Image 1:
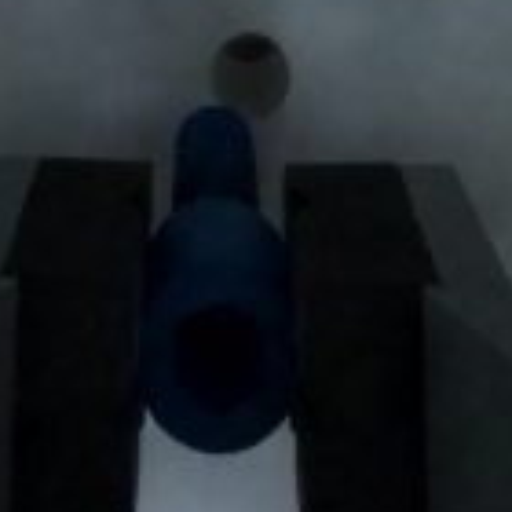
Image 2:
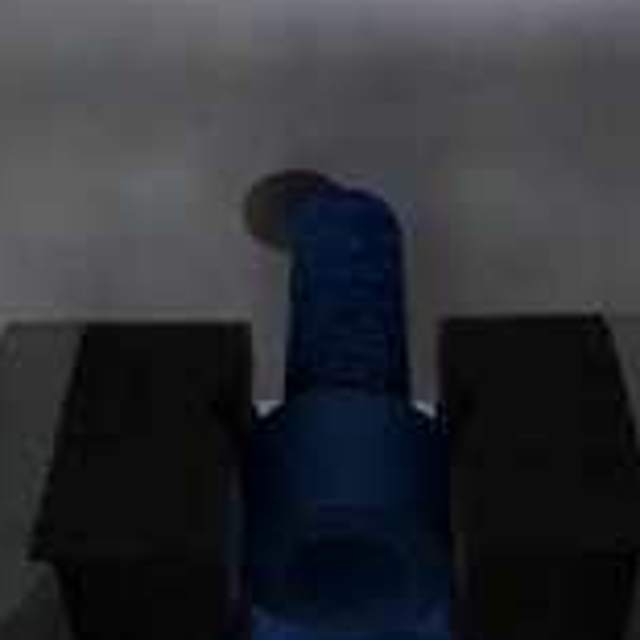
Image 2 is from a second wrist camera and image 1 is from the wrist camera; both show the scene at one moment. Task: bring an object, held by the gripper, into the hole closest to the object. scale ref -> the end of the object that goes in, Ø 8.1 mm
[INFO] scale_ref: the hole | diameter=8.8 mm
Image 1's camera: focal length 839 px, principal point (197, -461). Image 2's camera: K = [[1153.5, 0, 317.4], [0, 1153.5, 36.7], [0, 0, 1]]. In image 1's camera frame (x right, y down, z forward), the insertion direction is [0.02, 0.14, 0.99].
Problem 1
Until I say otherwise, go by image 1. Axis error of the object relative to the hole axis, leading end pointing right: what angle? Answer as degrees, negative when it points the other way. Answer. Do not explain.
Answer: -1

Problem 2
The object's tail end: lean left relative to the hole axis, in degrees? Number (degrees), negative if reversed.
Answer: -1

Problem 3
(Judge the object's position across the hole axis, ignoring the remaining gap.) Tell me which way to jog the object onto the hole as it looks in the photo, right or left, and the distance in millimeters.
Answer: Right, 4 millimeters

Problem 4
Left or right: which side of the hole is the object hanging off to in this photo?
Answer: left

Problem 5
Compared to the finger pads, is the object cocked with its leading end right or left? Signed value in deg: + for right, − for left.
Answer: -1

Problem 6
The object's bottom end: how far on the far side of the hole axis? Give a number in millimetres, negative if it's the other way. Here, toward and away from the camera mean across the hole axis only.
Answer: 4
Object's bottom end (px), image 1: (214, 144)
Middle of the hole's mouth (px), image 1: (250, 76)
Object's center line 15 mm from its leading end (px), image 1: (216, 240)
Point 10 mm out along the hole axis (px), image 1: (254, 125)
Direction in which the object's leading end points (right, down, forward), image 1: [0.01, 0.15, 0.99]
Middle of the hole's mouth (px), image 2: (297, 214)
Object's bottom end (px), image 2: (347, 230)
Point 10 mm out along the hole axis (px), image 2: (294, 304)
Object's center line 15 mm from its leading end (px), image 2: (347, 390)
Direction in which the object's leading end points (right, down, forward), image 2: [0.02, -0.55, 0.83]
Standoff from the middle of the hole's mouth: 6 mm
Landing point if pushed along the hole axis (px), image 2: (346, 177)
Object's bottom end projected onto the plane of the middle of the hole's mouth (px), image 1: (214, 112)
